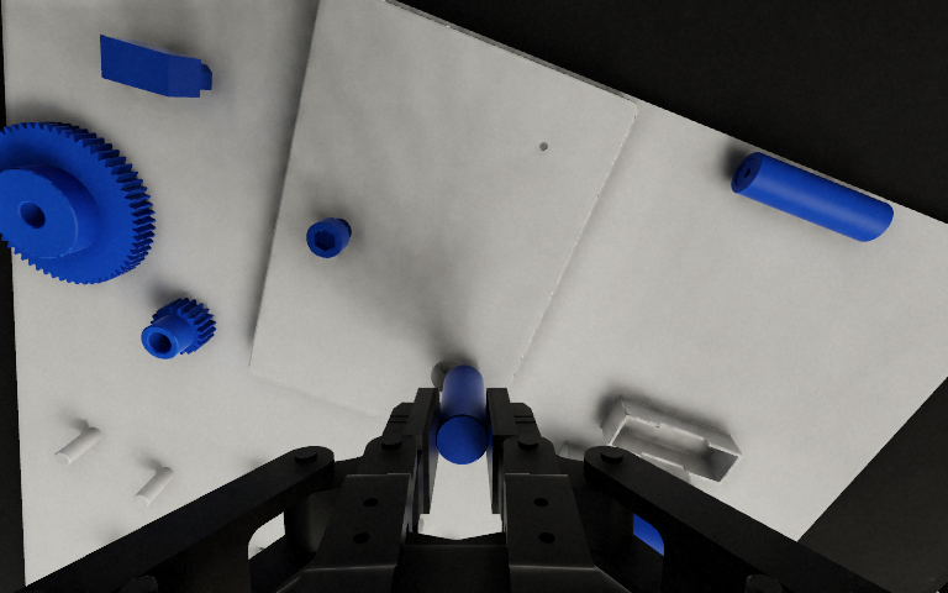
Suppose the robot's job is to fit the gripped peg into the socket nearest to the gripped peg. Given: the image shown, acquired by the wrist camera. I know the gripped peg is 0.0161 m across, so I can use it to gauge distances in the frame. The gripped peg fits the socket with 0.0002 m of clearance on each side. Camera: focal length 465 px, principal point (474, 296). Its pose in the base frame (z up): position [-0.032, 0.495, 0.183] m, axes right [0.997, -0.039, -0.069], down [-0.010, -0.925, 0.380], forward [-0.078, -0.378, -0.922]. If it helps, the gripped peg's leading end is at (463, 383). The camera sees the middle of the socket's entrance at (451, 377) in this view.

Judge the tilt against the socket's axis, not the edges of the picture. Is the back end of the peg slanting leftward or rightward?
It slants rightward.
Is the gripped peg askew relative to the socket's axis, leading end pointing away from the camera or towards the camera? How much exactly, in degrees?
Away, 14 degrees
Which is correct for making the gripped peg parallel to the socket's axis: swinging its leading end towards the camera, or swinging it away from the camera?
Towards
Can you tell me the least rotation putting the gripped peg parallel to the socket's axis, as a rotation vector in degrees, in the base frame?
[13, -5, 0]
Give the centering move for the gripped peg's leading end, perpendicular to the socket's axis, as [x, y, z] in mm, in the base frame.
[-5.5, 0.7, 0.0]
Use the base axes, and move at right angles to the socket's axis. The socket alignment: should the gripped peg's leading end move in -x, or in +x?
-x
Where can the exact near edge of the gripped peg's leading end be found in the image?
(467, 364)
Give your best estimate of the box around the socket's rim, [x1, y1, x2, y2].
[430, 359, 471, 394]
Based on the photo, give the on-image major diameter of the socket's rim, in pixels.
41 px
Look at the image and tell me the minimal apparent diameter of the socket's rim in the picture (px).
35 px
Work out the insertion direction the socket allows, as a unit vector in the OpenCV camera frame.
[0.07, -0.38, 0.92]
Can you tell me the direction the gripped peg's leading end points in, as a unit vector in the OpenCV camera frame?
[-0.01, -0.16, 0.99]
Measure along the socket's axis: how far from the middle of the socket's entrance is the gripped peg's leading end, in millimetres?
3.5 mm
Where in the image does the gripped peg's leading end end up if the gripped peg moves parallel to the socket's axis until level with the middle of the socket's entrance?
(464, 379)
